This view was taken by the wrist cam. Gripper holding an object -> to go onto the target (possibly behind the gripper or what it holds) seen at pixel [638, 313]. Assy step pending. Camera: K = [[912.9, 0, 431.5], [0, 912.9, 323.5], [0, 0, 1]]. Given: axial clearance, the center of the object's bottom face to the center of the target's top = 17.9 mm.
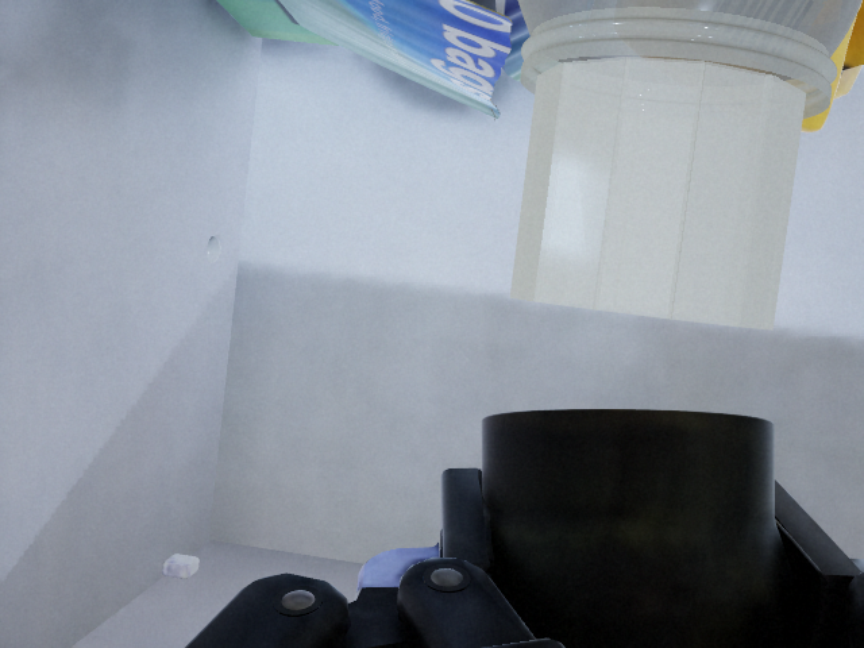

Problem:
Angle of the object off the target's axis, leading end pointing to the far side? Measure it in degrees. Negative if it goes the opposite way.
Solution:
12
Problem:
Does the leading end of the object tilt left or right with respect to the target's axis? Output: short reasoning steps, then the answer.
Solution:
Leading end at (623, 420)
30 mm back along its center line: (626, 610)
If it were straight, that would be at (600, 598)
The difference has a component of 27.2 px right
At about 6.33 px/mm, that's 27.2 / 6.33 = 4.3 mm
Its rear end leans asin(4.3 / 30) = 8° that way, so its leading end points left
Answer: Left
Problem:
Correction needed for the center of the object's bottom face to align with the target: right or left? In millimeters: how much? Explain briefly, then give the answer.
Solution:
Leading end at (623, 420), target at (638, 313)
Gap along the axis ≈ 17.9 mm
Pushed straight on, it lands at (638, 312)
Its miss has a component of 0.0 px left
Scale that way ≈ 6.29 px/mm
Offset = 0.0 / 6.29 = 0.0 mm
Answer: 0.0 mm
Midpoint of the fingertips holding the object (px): (603, 514)
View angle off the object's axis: 85°
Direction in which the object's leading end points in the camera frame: [0.02, -0.98, 0.18]
